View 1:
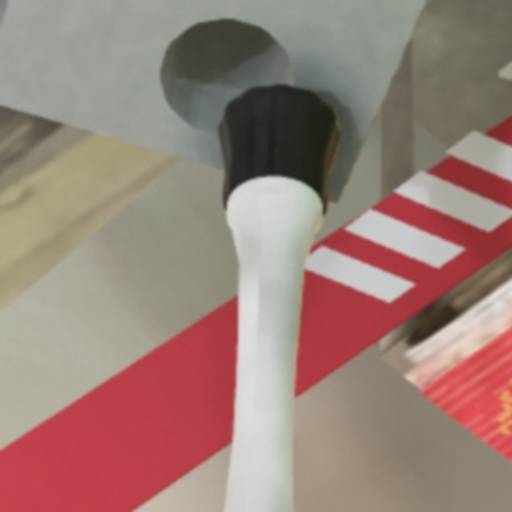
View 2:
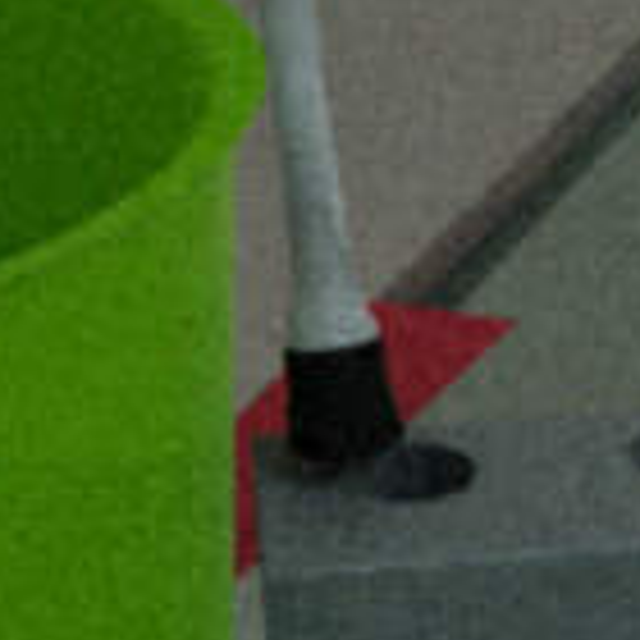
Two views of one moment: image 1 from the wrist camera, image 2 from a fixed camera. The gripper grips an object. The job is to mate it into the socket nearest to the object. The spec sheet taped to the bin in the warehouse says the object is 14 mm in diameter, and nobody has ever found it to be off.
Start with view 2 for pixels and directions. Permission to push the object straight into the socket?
Not yet. Swing the object's back end 5° to the right and 13° toward the viewer, pivoting on its leading end. Move the object 7 mm to the right and 1 mm toward the viewer. Then slide it straight in.
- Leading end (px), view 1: (279, 123)
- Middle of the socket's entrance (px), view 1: (226, 79)
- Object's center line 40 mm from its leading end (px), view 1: (264, 410)
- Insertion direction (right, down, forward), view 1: [0.05, -0.68, 0.73]
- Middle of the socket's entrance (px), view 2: (410, 472)
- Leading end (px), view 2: (347, 446)
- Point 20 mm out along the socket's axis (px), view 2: (404, 316)
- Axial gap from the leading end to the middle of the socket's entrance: 3 mm
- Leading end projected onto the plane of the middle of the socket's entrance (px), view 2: (348, 469)
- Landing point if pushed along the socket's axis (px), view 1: (280, 109)
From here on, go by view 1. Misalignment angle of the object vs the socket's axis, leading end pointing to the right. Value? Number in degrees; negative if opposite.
-1
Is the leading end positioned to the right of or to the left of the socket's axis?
Right
